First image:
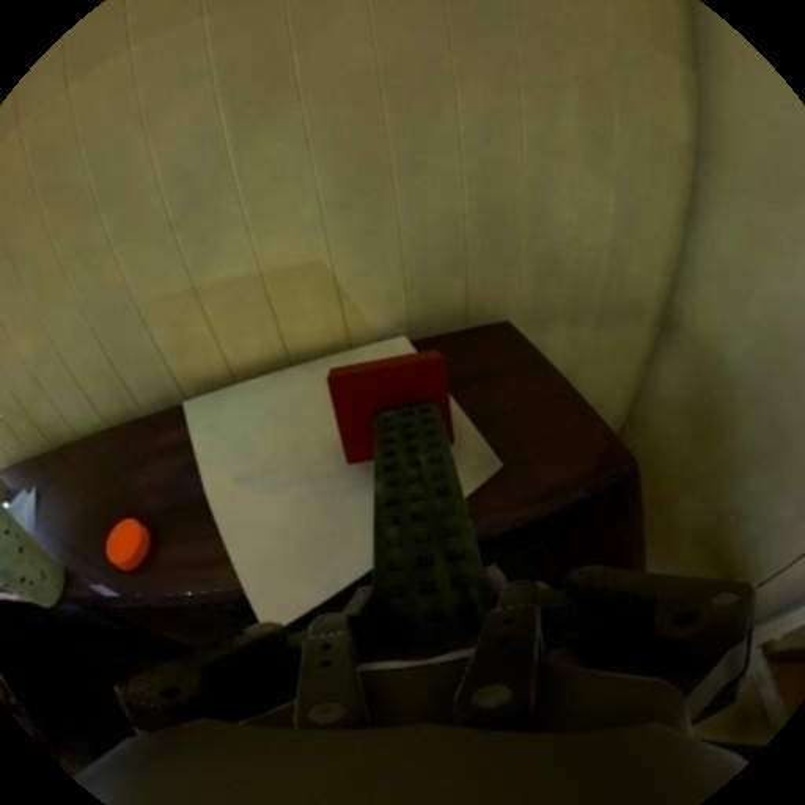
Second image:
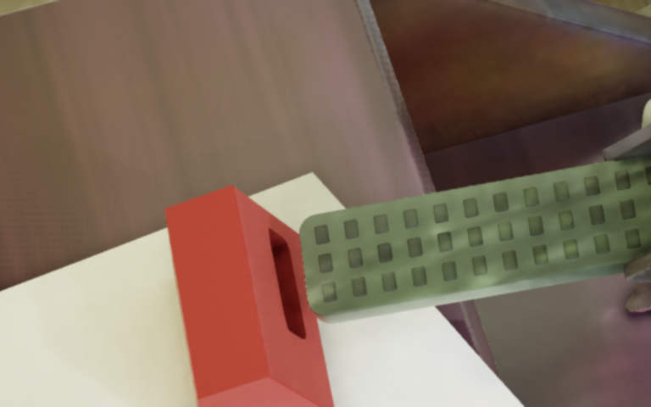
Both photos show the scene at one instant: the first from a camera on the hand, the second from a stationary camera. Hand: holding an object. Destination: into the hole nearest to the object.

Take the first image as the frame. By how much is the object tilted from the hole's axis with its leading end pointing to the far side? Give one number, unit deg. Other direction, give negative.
-11
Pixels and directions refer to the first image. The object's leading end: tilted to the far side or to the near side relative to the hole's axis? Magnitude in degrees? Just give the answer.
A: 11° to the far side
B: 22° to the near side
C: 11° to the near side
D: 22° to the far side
C
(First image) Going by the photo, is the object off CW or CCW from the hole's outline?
It's off 3° CCW.
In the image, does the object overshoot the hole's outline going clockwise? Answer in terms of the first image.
No.
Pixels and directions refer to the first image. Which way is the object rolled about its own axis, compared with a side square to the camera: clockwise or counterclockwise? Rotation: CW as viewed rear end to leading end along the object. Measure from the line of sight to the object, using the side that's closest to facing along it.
counterclockwise
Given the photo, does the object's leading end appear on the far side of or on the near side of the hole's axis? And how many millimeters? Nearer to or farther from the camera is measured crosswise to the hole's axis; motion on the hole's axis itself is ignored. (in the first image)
near side, 6.4 mm
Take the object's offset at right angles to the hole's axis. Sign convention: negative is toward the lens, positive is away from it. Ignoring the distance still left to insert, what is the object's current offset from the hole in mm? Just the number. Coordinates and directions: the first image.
-6.4
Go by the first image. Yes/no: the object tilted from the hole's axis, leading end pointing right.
yes
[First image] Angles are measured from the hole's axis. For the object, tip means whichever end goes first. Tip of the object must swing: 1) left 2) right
1
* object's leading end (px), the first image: [408, 416]
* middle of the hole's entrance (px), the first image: [408, 418]
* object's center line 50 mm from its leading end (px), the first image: [414, 461]
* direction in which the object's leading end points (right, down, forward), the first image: [-0.05, -0.50, 0.86]
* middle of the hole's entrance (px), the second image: [287, 284]
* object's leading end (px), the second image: [306, 272]
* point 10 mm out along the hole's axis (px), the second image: [308, 277]
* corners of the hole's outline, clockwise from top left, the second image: [267, 226], [287, 241], [307, 342], [286, 329]
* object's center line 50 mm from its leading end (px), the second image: [420, 252]
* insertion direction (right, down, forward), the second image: [-0.90, 0.31, 0.29]
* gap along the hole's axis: 12.0 mm
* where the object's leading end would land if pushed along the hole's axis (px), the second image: [281, 281]
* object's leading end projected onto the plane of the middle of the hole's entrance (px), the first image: [406, 411]
